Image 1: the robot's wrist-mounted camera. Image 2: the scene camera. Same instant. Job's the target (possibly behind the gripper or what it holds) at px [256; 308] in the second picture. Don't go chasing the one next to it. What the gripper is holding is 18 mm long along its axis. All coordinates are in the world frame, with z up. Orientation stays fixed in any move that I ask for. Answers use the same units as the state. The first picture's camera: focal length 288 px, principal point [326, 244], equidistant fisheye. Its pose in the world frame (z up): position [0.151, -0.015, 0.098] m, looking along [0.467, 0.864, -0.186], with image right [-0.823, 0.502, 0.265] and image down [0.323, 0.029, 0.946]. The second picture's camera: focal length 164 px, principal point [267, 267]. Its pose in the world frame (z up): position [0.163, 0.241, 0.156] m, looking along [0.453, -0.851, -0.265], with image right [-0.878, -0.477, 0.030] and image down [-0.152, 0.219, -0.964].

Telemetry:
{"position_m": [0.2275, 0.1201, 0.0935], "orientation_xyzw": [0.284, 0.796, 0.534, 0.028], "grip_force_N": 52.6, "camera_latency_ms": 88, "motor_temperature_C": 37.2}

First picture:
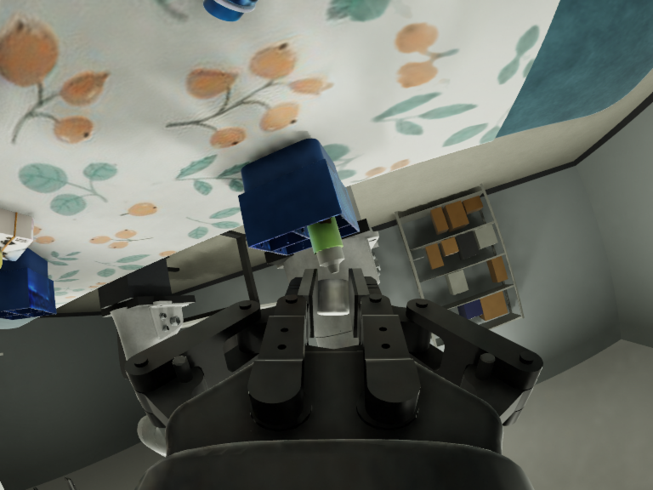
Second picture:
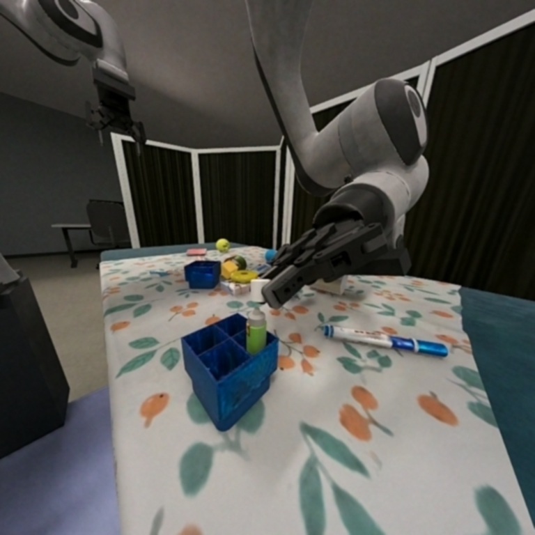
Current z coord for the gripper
0.0935 m
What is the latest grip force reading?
52.6 N
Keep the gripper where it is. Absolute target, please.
[0.2275, 0.1201, 0.0935]
